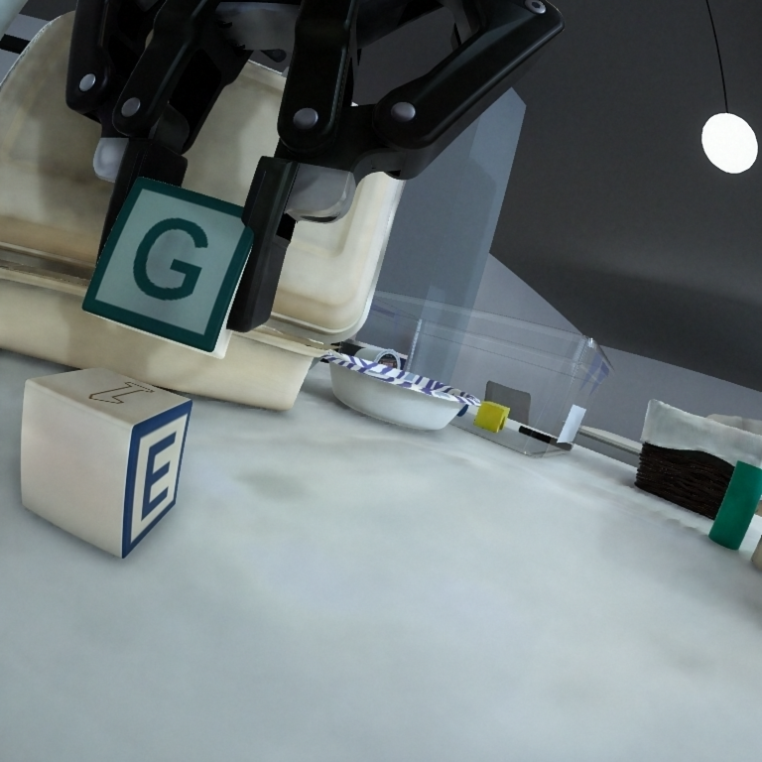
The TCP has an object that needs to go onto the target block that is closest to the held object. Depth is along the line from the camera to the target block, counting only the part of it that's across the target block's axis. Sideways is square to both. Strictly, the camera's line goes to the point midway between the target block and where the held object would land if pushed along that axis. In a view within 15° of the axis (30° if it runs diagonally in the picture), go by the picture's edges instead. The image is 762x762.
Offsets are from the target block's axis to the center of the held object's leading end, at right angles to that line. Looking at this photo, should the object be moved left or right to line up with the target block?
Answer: It should be moved left.

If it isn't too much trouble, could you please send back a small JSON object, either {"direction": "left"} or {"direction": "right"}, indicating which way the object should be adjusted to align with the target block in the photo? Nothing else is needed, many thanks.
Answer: {"direction": "left"}

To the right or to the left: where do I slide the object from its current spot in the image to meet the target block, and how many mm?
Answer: To the left, 8.2 mm

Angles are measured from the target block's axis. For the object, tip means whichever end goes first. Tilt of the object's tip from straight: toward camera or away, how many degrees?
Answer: Toward, 8°

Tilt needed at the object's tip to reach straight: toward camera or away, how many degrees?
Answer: Away, 8°

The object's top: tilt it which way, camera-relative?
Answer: Toward the camera.

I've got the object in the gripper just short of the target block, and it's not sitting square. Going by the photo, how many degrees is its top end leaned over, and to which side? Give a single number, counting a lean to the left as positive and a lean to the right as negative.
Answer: -5°

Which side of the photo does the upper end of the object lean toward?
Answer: The right.

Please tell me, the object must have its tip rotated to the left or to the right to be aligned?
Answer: To the right.

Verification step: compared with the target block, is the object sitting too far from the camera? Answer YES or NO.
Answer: YES

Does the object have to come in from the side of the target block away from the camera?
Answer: Yes

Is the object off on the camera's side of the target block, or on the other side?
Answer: the other side
